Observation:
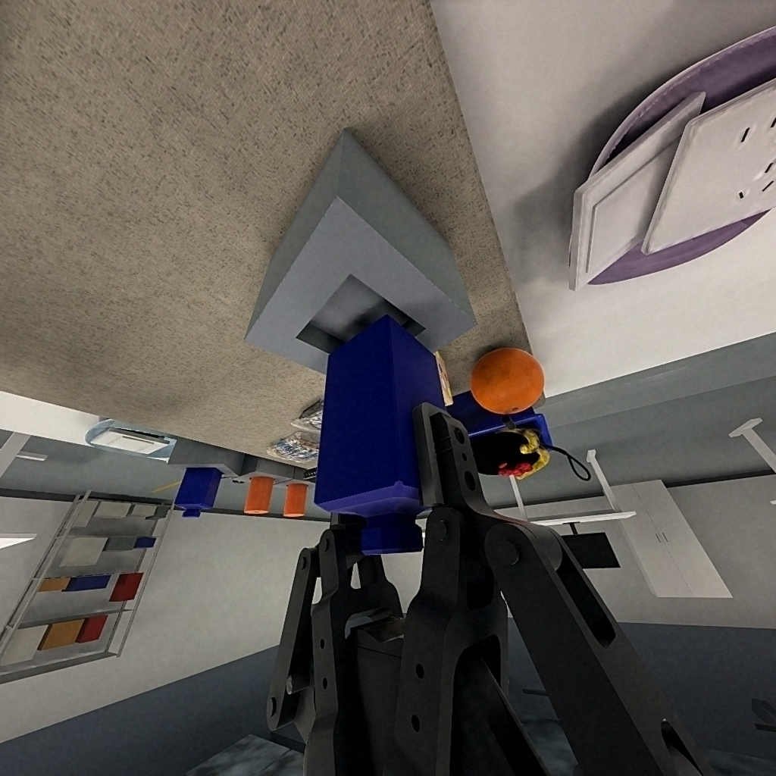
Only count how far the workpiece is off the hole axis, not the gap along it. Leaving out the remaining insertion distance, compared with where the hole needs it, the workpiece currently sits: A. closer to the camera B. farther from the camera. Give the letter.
B
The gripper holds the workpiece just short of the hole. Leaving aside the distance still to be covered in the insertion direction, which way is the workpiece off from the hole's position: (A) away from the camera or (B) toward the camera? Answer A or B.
A
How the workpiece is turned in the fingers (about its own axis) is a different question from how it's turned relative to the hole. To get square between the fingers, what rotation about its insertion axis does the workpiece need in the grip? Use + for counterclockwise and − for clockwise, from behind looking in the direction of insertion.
6°
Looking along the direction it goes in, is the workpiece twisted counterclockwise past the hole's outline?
No.
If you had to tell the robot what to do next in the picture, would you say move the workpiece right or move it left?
I'd say move it left.
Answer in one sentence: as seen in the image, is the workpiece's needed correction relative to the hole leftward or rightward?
Its needed correction is leftward.
